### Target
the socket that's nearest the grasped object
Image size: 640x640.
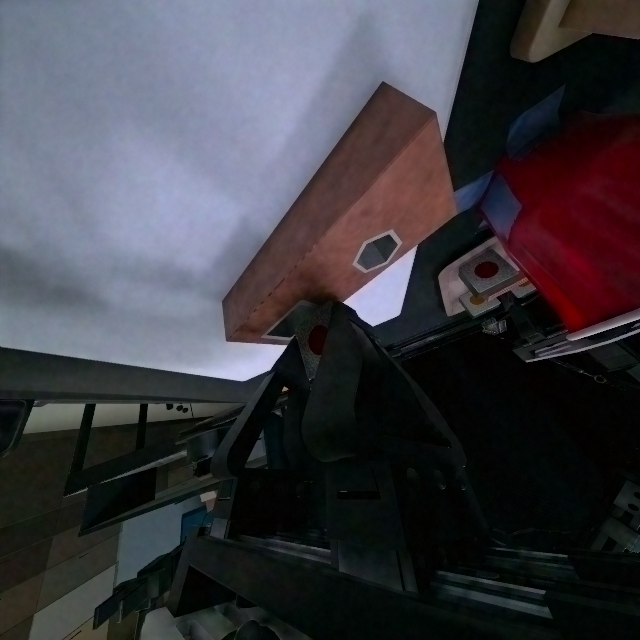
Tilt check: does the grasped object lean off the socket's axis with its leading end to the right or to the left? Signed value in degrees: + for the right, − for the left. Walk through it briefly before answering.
Leading end at (320, 316)
10 mm back along its center line: (325, 328)
If it were straight, that would be at (325, 328)
The difference has a component of 0.2 px to the right
At about 1.48 px/mm, that's 0.2 / 1.48 = 0.1 mm
Its rear end leans asin(0.1 / 10) = 1° that way, so its leading end points to the left
=> -1
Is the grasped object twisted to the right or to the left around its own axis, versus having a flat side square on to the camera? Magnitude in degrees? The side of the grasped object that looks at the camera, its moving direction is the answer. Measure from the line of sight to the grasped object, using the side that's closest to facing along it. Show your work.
Across its leading end, its midline runs from (303, 329) to (339, 301)
Square to the camera, that would run from (296, 325) to (344, 306)
So it's rolled about 33° to the left
=> left, 33°
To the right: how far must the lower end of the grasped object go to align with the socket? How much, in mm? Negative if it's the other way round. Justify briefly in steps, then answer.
Leading end at (320, 316), socket at (294, 323)
Gap along the axis ≈ 2.2 mm
Pushed straight in, it lands at (319, 313)
Its miss has a component of 26.7 px to the right
Scale that way ≈ 1.42 px/mm
Offset = 26.7 / 1.42 = 18.8 mm
=> -18.8
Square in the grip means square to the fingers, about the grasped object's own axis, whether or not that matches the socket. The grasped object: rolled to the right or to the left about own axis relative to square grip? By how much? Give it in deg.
right, 3°
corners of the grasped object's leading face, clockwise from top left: (293, 328), (330, 298), (348, 304), (312, 330)
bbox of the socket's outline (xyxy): [265, 304, 324, 337]
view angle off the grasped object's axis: 64°
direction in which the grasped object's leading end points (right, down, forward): [-0.33, -0.84, 0.42]
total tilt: 2°
